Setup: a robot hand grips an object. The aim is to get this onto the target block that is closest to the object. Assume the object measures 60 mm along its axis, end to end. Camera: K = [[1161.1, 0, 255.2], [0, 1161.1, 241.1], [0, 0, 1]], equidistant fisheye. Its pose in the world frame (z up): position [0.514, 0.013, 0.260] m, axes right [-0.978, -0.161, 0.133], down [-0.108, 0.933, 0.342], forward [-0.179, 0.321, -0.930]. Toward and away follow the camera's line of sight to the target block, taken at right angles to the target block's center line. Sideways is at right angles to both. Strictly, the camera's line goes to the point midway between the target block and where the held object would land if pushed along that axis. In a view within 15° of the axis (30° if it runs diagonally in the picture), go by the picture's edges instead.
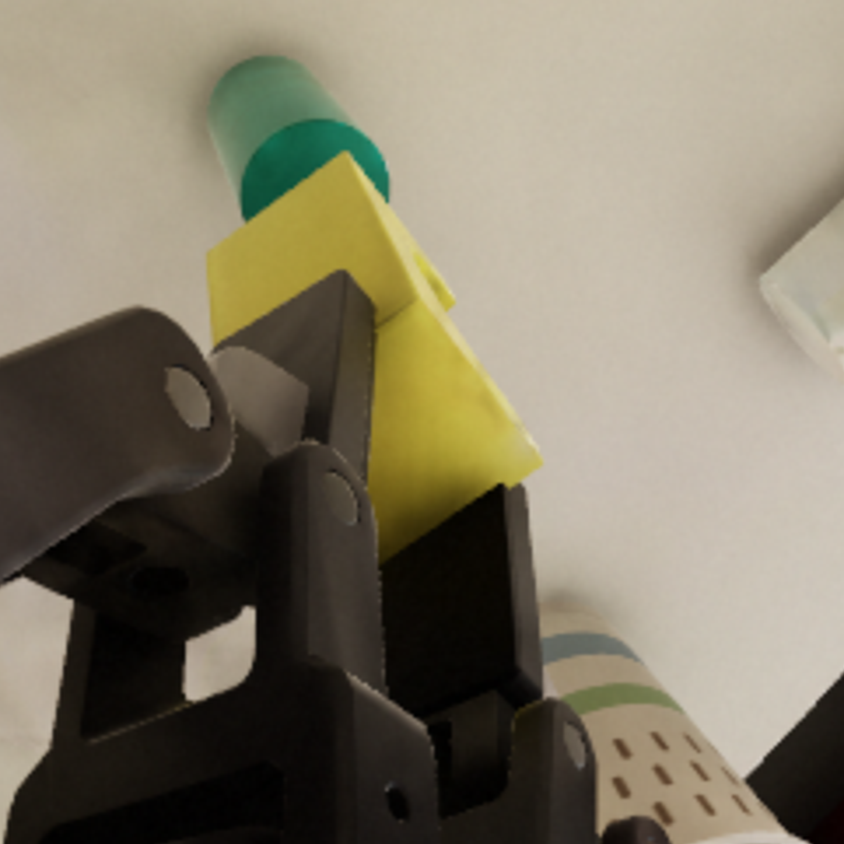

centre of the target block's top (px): x=316, y=194
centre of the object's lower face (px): x=326, y=267
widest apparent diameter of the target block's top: 155 px
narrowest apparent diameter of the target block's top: 142 px
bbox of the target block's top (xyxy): [239, 119, 391, 267]
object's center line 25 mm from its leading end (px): x=347, y=330
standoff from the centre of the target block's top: 21.1 mm
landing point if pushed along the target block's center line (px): x=304, y=225

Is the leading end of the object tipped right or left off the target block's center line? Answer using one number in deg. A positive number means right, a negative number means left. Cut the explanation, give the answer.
+3.6

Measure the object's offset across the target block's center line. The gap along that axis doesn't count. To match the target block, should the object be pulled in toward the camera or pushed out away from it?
Pulled in

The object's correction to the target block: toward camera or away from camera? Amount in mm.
Toward camera, 4.2 mm.

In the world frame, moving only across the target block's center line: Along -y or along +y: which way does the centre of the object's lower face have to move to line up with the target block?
-y

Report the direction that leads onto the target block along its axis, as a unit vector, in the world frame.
[0.00, 0.00, -1.00]

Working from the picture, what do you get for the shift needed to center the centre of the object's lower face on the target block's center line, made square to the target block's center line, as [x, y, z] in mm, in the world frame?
[-1.2, -6.2, 0.0]

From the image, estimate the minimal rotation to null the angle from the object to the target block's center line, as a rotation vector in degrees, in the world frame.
[1, -4, 0]
